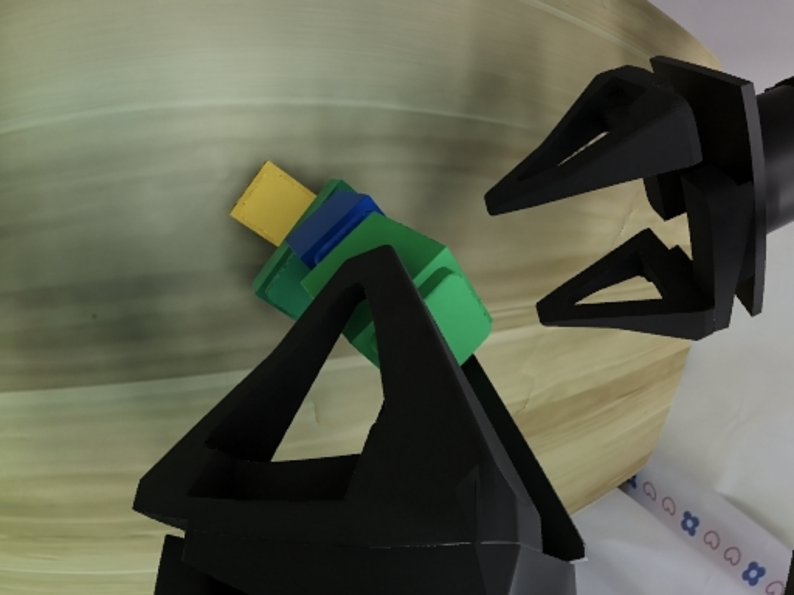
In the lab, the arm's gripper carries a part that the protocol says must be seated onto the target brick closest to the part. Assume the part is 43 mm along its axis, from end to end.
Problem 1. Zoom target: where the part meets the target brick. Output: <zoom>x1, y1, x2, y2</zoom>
<zoom>250, 170, 480, 400</zoom>
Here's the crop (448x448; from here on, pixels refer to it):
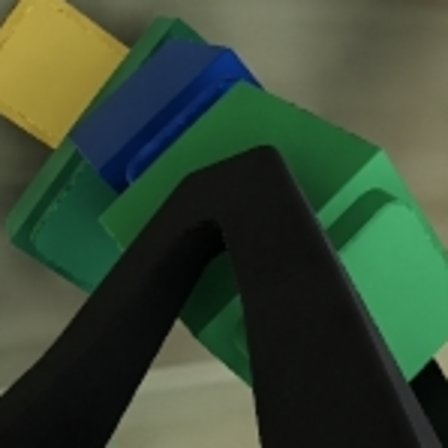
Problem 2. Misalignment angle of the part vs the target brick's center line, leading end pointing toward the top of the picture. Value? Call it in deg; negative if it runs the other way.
7
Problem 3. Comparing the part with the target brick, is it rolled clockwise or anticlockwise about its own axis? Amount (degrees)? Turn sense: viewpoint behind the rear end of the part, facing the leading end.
0 deg
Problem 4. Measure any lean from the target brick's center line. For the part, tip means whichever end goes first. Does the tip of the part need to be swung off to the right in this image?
Yes.
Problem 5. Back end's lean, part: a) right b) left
a
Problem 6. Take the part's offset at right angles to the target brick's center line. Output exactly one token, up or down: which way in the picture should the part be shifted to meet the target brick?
up
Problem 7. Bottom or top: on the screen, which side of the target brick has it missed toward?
bottom
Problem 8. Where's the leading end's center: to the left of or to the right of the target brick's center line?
Left
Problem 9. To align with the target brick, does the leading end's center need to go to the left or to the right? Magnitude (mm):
2.9 mm right
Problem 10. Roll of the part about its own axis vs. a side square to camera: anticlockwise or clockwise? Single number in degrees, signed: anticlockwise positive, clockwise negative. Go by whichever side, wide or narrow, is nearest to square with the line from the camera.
-7
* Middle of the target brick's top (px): (228, 177)
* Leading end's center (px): (223, 208)
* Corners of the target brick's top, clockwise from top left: (123, 177), (237, 68), (325, 177), (221, 279)
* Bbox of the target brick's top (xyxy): [123, 68, 325, 279]
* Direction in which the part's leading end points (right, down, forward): [-0.50, -0.40, 0.77]
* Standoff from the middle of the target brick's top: 5.1 mm
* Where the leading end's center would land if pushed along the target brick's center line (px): (213, 201)
